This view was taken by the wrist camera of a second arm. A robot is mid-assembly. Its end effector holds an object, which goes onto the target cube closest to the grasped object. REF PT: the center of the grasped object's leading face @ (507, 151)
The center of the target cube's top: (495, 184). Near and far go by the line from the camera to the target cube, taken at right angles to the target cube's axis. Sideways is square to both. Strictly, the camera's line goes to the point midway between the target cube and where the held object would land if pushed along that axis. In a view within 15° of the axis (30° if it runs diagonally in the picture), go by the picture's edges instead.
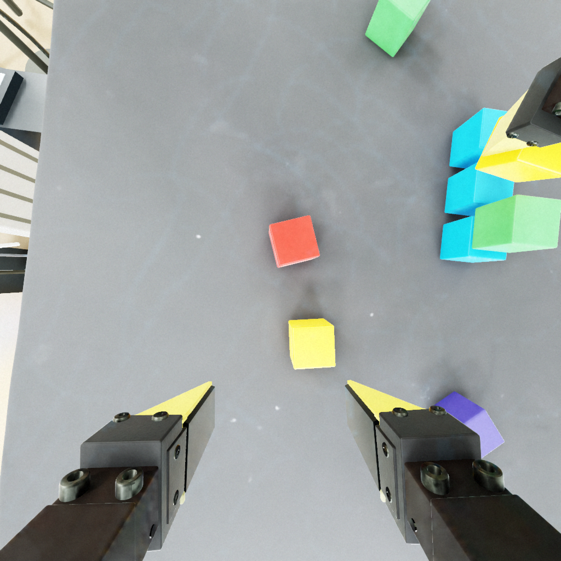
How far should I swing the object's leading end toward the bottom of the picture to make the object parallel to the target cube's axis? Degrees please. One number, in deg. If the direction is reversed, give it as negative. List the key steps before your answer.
Leading end at (507, 151)
10 mm back along its center line: (522, 147)
If it were straight, that would be at (524, 142)
The difference has a component of 3.8 px toward the bottom of the picture
At about 1.73 px/mm, that's 3.8 / 1.73 = 2.2 mm
Its tail end leans asin(2.2 / 10) = 13° that way, so its leading end points toward the top of the picture
So: 13
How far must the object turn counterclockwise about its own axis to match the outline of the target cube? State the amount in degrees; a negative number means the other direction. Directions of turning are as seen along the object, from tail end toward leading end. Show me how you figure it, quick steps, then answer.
Across its leading end, its midline runs from (494, 176) to (521, 124)
Matched to the target cube, that would run from (498, 177) to (517, 123)
So it's rolled about 10° clockwise
So: 10
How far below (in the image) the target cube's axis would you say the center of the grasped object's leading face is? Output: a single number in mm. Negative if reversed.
-16.7
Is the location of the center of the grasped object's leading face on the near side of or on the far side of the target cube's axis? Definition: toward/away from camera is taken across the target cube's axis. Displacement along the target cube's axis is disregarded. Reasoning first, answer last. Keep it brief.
Leading end at (507, 151), target cube at (495, 184)
Gap along the axis ≈ 25.6 mm
Pushed straight on, it lands at (472, 169)
Its miss has a component of 15.5 px to the near side
Scale that way ≈ 1.31 px/mm
Offset = 15.5 / 1.31 = 11.8 mm
So: near side
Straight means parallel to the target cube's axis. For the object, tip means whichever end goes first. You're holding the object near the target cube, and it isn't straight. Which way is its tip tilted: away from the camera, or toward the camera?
away
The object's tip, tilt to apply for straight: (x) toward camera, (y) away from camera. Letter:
x
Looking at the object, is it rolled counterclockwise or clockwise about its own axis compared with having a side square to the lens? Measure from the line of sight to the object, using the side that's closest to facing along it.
clockwise
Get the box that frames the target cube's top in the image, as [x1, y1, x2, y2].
[473, 160, 516, 207]
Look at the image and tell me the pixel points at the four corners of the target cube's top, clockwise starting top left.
(478, 160), (516, 166), (512, 207), (473, 202)
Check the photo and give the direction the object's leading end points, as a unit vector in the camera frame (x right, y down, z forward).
[0.02, -0.29, 0.96]
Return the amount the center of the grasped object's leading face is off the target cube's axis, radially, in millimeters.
20.5
